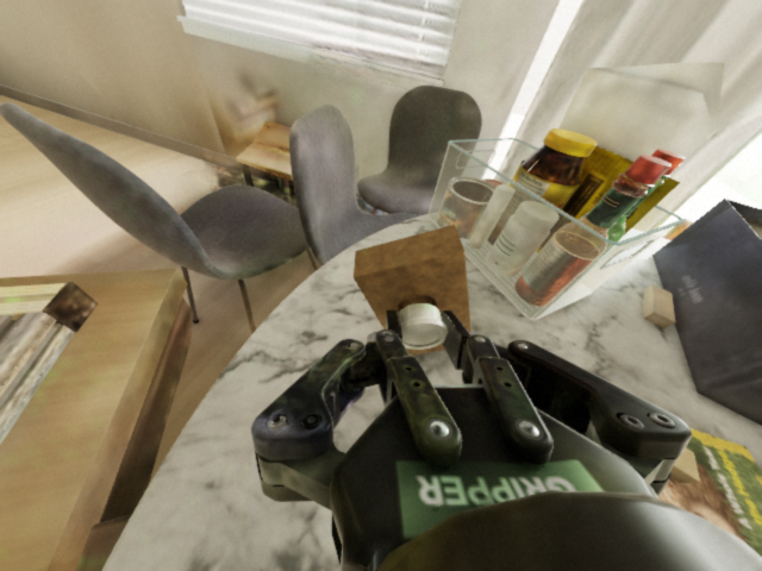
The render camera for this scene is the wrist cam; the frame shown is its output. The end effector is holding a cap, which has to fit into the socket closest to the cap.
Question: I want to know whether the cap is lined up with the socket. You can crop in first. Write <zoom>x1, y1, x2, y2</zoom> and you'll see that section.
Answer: <zoom>350, 230, 470, 350</zoom>
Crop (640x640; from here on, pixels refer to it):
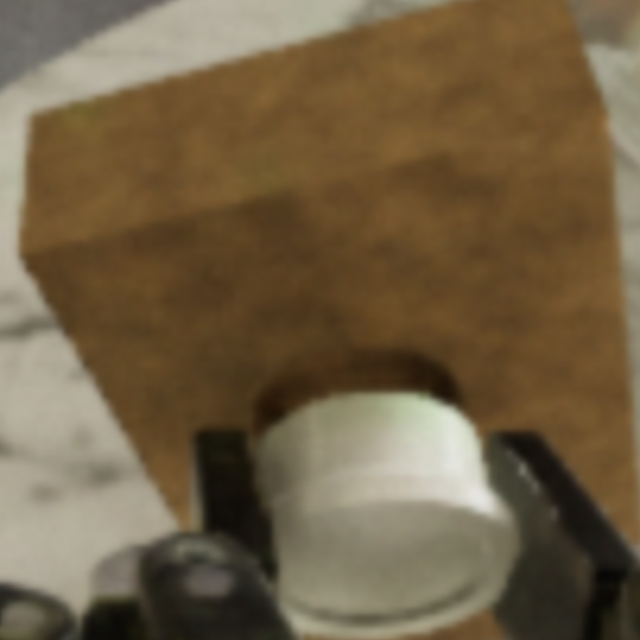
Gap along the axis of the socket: 17.1 mm
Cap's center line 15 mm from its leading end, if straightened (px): (379, 560)
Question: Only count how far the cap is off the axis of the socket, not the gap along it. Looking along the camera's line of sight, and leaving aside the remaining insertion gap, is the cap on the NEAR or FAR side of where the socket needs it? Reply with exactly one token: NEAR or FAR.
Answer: NEAR
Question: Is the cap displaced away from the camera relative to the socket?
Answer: No
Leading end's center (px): (364, 457)
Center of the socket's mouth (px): (357, 414)
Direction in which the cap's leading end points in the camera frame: [-0.02, -0.76, 0.65]
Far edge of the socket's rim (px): (365, 473)
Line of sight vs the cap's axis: 57 deg
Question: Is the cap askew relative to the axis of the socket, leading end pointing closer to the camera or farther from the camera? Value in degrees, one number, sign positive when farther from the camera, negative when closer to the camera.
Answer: -1
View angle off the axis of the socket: 54 deg
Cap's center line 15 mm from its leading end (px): (379, 561)
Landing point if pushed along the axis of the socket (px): (349, 354)
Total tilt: 1 deg
